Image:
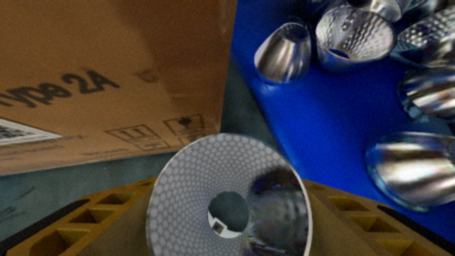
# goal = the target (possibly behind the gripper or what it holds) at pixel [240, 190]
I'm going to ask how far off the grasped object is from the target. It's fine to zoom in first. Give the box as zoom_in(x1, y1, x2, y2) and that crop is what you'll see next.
zoom_in(150, 86, 320, 256)
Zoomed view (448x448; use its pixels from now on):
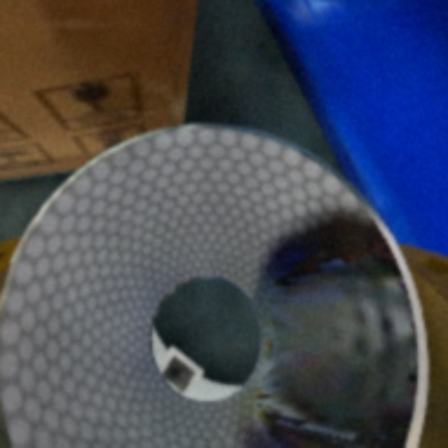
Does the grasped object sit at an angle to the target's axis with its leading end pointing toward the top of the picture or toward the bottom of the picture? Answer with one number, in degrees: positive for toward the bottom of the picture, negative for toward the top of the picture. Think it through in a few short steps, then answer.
Leading end at [206, 335]
30 mm back along its center line: [207, 314]
If it were straight, that would be at [215, 353]
The difference has a component of 38.2 px toward the top of the picture
At about 5.49 px/mm, that's 38.2 / 5.49 = 7.0 mm
Its rear end leans asin(7.0 / 30) = 13° that way, so its leading end points toward the bottom of the picture
So: 13
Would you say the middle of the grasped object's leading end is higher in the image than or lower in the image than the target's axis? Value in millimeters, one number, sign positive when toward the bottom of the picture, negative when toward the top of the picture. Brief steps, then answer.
Leading end at [206, 335], target at [239, 275]
Gap along the axis ≈ 38.3 mm
Pushed straight in, it lands at [200, 322]
Its miss has a component of 46.5 px toward the bottom of the picture
Scale that way ≈ 3.06 px/mm
Offset = 46.5 / 3.06 = 15.2 mm
So: 15.2
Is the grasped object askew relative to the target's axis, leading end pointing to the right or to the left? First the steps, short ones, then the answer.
Leading end at [206, 335]
30 mm back along its center line: [207, 314]
If it were straight, that would be at [215, 353]
The difference has a component of 7.5 px to the left
At about 4.88 px/mm, that's 7.5 / 4.88 = 1.5 mm
Its rear end leans asin(1.5 / 30) = 3° that way, so its leading end points to the right
So: right
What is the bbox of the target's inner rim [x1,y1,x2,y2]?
[138, 177, 337, 392]
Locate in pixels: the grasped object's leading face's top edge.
[206, 270]
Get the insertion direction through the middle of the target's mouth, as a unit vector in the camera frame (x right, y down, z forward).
[-0.05, 0.37, 0.93]
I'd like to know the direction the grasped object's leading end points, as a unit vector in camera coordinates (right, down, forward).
[0.00, 0.58, 0.82]
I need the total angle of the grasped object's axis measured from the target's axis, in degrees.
14
